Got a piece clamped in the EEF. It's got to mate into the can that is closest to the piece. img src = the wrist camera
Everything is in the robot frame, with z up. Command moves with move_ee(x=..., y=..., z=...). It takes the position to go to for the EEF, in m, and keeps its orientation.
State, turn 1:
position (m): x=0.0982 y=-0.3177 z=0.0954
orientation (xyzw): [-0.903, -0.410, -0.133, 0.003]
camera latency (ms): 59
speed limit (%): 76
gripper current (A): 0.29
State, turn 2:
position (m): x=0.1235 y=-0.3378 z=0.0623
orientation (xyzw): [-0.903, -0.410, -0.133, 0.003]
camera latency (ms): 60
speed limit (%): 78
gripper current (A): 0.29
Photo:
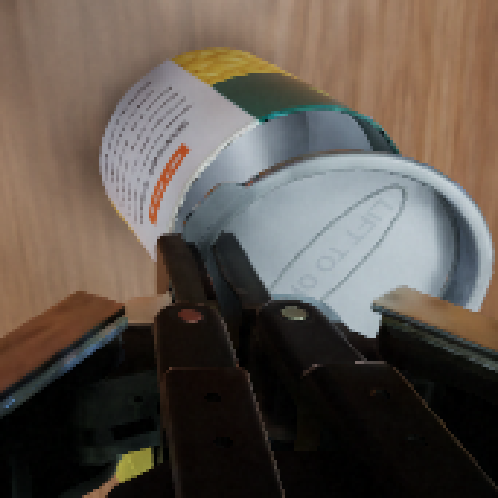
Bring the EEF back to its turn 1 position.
move_ee(x=0.0982, y=-0.3177, z=0.0954)
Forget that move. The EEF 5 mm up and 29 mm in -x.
move_ee(x=0.0945, y=-0.3378, z=0.0673)
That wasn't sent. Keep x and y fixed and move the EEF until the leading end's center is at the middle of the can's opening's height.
move_ee(x=0.1235, y=-0.3378, z=0.0503)
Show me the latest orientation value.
[-0.903, -0.410, -0.133, 0.003]
